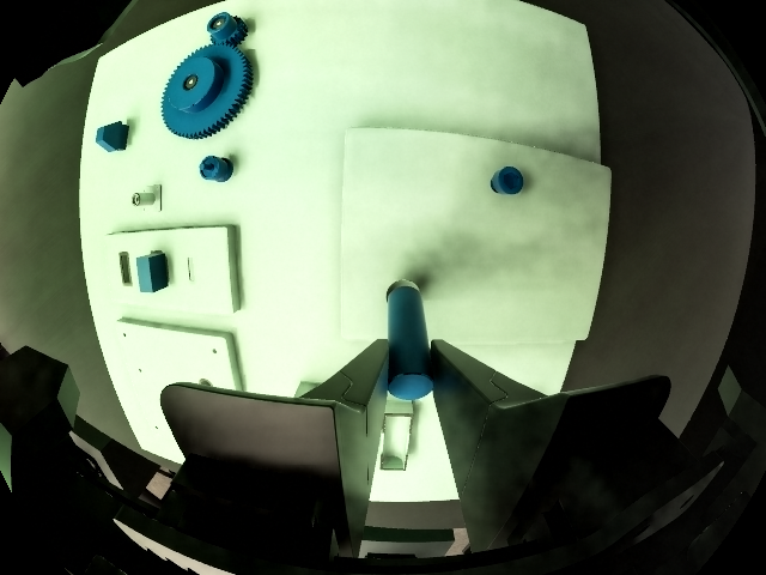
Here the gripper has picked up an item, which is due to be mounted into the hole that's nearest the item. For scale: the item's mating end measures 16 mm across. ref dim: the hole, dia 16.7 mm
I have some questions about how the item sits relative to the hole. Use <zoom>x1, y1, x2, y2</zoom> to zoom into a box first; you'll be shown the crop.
<zoom>330, 240, 490, 400</zoom>
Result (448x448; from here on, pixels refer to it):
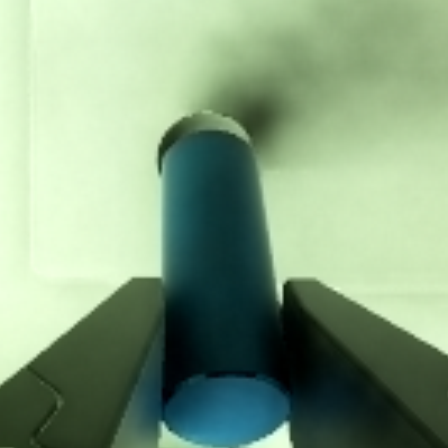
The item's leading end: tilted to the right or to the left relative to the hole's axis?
Right
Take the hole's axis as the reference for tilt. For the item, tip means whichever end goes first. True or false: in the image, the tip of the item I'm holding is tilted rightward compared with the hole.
True
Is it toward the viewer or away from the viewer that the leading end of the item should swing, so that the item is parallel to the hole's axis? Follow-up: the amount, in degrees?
Away, 19 deg
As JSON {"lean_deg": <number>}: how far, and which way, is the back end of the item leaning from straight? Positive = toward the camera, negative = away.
{"lean_deg": -19}
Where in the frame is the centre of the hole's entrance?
(205, 159)
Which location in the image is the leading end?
(210, 167)
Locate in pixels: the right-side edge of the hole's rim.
(253, 149)
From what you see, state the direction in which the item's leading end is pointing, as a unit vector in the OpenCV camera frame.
[0.02, -0.56, 0.82]
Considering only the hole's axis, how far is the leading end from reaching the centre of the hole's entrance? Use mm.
8.6 mm
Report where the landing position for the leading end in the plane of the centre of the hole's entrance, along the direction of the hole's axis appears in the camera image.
(207, 153)
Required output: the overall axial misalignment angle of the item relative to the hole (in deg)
19 deg
